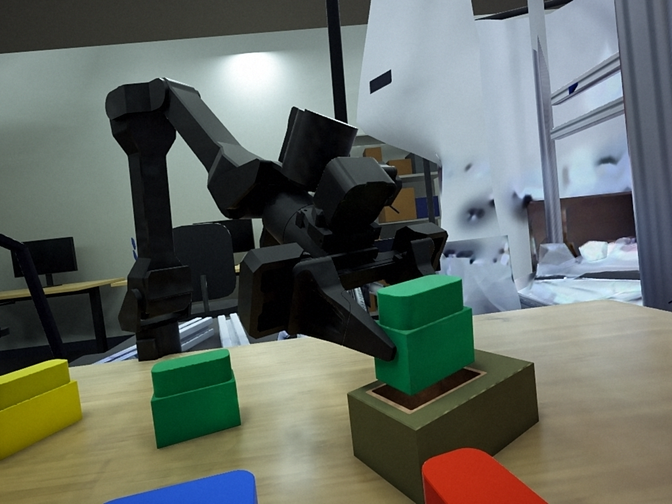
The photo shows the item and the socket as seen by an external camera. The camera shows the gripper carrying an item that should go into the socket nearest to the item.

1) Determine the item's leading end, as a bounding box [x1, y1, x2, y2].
[375, 348, 475, 396]
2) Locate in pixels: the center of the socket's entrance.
(427, 382)
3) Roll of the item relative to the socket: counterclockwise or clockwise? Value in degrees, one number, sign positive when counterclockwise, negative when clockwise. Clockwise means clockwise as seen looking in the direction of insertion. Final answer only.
1
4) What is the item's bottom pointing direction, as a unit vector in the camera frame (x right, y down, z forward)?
[0.10, 0.99, 0.12]
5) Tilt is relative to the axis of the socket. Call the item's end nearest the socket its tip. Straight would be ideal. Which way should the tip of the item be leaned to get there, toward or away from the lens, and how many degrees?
Toward the lens, 4°
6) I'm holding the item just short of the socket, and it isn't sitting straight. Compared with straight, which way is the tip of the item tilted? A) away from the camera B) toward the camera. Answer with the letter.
A
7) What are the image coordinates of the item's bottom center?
(426, 369)
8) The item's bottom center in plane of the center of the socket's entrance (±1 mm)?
no
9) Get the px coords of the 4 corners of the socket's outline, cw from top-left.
(370, 391), (439, 361), (481, 373), (411, 410)
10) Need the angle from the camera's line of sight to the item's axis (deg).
64
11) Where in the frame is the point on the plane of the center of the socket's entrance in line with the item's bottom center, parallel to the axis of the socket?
(427, 382)
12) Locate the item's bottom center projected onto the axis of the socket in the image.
(426, 369)
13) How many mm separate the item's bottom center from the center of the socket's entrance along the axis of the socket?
9.0 mm
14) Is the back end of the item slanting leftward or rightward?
It slants rightward.
